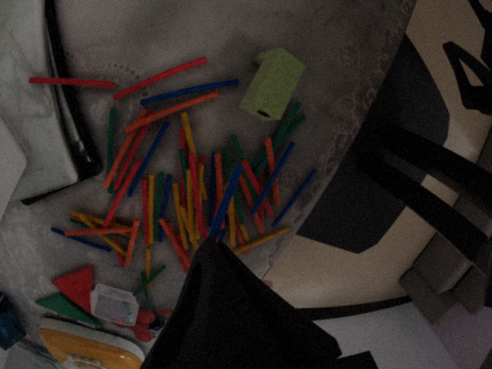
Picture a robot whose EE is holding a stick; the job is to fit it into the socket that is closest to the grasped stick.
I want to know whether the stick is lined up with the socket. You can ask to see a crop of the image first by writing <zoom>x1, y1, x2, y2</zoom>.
<zoom>210, 80, 350, 220</zoom>
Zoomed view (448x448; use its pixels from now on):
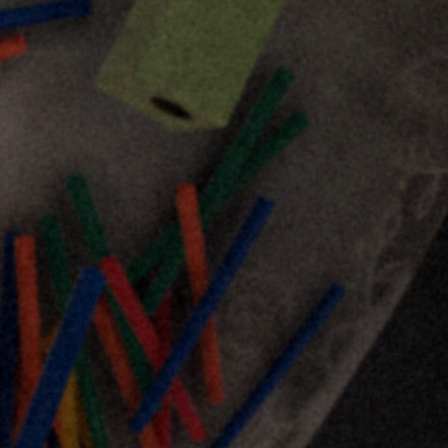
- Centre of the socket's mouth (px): [170, 108]
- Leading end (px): [94, 271]
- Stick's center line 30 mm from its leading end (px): [37, 423]
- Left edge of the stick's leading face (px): [82, 267]
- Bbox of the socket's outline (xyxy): [151, 97, 190, 118]
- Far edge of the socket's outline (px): [168, 113]
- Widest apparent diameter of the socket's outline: 42 px
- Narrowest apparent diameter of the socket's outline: 11 px
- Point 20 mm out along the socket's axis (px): [121, 210]
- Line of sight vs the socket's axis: 75 degrees
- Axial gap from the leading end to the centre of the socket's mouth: 31.5 mm
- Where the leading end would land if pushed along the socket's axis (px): [166, 120]
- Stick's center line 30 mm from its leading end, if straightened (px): [27, 417]

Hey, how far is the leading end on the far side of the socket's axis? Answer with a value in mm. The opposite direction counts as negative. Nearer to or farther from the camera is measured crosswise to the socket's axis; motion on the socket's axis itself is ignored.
9.5

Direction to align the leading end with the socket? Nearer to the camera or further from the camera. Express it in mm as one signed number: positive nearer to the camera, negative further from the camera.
9.5

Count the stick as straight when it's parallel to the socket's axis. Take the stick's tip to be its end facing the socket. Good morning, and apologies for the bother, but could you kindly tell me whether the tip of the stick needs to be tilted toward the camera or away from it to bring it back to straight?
Toward

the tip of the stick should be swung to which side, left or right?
right

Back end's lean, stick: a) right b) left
a
